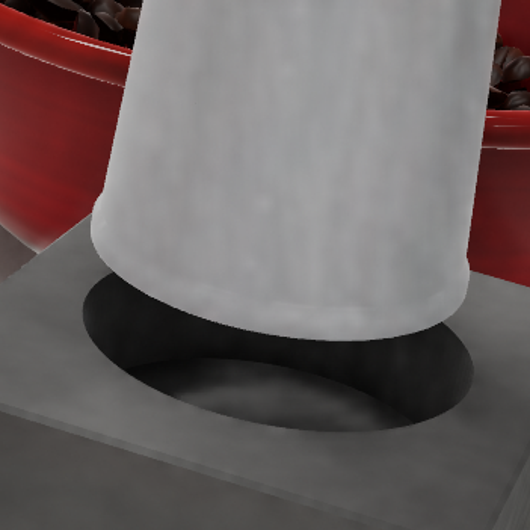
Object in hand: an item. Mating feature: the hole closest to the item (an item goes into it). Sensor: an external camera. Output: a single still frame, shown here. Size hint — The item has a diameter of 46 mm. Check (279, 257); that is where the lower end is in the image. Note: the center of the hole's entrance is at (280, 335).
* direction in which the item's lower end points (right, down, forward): [-0.18, 0.87, 0.45]
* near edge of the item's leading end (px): (264, 336)
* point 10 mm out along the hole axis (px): (294, 261)

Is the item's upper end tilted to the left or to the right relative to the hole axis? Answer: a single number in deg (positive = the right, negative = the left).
-0.4

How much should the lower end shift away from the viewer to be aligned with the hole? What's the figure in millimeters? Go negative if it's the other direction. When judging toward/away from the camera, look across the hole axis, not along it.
-2.3

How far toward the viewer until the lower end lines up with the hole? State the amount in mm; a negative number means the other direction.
2.3
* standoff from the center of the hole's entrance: 9.2 mm
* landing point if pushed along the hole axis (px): (267, 325)
